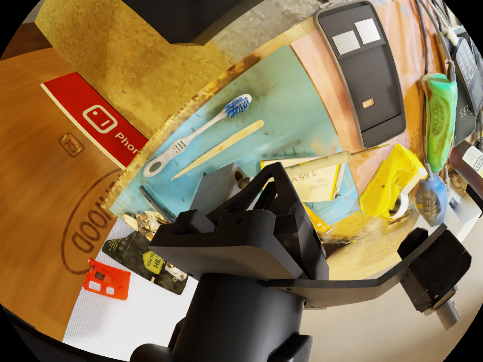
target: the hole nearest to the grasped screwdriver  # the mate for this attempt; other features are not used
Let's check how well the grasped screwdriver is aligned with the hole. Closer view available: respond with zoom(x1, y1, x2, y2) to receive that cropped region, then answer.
zoom(190, 150, 290, 250)
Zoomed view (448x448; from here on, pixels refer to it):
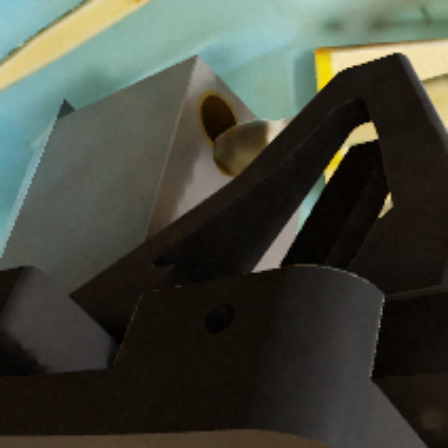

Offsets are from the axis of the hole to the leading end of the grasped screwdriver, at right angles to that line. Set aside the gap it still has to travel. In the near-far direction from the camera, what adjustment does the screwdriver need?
Move it farther from the camera.

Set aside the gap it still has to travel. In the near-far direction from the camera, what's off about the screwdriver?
It's too near the camera.

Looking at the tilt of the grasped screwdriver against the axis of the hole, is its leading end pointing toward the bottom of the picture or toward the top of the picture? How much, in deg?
4 deg up
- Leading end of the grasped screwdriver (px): (225, 156)
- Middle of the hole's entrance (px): (219, 122)
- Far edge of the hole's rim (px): (234, 117)
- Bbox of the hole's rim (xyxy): [201, 95, 237, 150]
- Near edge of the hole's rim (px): (204, 127)
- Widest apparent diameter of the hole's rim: 58 px
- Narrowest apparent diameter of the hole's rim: 32 px
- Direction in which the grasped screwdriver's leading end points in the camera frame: [-0.80, 0.22, 0.56]
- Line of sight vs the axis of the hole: 57 deg

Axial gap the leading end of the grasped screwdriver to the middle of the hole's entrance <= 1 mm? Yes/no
Yes
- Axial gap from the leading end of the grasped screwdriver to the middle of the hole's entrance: 0.7 mm
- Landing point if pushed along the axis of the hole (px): (223, 157)
